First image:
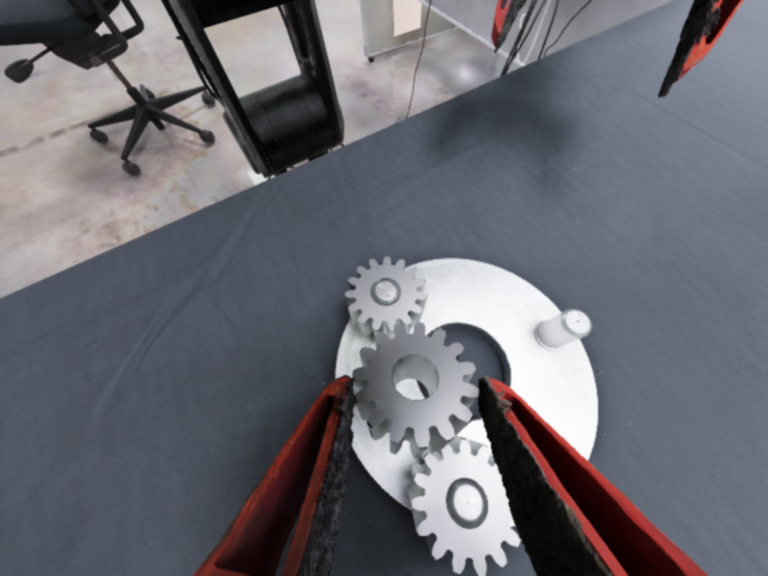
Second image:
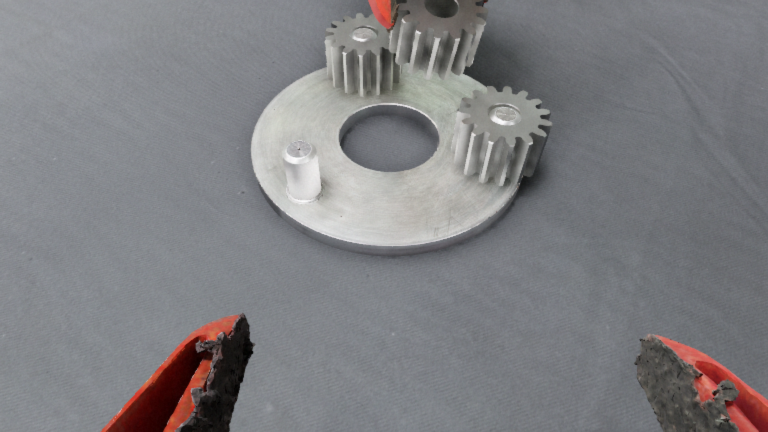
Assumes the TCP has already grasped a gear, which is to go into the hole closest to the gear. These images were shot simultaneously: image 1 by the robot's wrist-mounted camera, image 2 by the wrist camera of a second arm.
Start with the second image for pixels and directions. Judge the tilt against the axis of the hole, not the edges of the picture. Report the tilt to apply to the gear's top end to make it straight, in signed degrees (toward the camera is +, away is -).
-11°
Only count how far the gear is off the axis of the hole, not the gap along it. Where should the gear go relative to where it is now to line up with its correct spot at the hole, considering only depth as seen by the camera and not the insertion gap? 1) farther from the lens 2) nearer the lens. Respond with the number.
2
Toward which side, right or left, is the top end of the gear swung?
right
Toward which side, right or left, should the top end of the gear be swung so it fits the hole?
left
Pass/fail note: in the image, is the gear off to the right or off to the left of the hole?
Off to the right
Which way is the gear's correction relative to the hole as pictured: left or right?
Left
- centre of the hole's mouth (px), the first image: [462, 368]
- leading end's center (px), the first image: [410, 397]
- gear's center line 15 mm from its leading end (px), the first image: [413, 385]
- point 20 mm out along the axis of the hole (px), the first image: [472, 361]
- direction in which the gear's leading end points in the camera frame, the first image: [0.02, 0.60, 0.80]
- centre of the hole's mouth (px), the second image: [388, 135]
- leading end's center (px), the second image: [431, 48]
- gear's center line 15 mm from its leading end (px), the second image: [437, 23]
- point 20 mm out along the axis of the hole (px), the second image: [389, 103]
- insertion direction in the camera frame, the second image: [-0.01, 0.63, 0.77]
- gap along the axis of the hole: 32.1 mm
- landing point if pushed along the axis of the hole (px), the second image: [426, 101]
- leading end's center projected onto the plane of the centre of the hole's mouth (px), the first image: [406, 400]
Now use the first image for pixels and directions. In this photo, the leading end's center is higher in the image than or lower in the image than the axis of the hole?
lower
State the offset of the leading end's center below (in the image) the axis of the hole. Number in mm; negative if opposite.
16.3
